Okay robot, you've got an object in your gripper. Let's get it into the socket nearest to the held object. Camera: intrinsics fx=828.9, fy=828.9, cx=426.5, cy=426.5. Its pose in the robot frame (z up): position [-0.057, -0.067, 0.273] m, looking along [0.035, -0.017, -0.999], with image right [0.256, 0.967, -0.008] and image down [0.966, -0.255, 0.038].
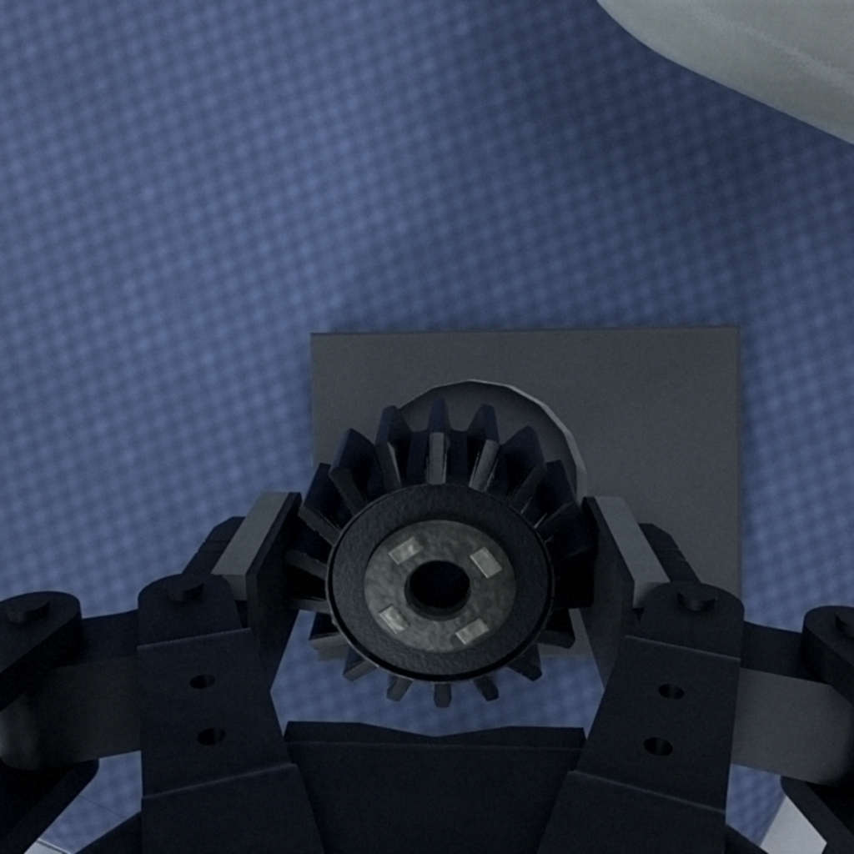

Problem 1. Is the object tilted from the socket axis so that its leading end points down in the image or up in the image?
up
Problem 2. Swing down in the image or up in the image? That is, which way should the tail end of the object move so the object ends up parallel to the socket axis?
up
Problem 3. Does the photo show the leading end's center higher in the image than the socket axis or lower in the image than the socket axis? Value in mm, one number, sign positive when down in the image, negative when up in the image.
+2.0
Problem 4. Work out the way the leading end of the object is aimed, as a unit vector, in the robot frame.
[-0.29, 0.10, -0.95]
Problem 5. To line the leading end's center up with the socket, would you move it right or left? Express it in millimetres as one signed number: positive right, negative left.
+8.0
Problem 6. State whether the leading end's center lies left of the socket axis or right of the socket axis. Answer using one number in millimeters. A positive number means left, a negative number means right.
+8.0
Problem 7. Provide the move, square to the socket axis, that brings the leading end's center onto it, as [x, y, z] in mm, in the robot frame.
[0.1, 8.2, 0.0]
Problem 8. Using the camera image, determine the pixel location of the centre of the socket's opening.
[474, 494]
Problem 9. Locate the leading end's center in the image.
[441, 527]
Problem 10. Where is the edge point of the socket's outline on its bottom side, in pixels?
[473, 607]
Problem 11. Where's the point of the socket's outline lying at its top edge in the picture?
[474, 379]
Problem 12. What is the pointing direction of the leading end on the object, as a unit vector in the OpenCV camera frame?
[0.03, -0.34, 0.94]
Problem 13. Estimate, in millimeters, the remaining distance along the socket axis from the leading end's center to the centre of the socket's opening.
Hard to tell when looking along the axis: about 32 to 53 mm. A look from the side would help.
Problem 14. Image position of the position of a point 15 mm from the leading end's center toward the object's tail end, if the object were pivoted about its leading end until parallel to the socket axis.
[442, 541]
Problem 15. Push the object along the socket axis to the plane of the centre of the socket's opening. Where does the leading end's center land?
[439, 502]
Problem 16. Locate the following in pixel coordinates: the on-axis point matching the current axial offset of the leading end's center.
[483, 517]
